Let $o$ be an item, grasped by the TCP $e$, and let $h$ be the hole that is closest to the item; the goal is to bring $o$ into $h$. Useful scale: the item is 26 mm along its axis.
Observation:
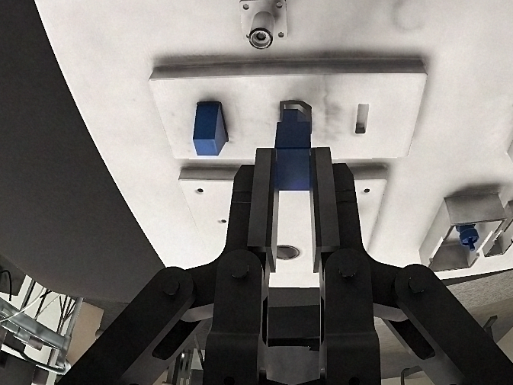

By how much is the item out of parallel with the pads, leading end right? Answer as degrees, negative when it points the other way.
2
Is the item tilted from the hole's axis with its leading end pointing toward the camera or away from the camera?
away
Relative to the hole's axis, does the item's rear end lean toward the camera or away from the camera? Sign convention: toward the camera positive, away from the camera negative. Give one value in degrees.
5
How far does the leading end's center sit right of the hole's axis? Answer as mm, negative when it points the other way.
0
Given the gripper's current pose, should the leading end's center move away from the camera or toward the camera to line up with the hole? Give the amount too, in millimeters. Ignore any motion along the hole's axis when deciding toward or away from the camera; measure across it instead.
5 mm away
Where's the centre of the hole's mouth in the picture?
[296, 121]
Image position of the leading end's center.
[295, 127]
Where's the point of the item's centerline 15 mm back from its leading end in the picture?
[294, 151]
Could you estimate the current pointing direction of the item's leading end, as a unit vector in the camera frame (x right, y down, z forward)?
[0.09, -0.56, 0.82]
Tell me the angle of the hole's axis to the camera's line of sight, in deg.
41
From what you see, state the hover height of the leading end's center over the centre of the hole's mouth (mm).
10
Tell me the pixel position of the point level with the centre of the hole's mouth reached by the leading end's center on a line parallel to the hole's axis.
[295, 111]
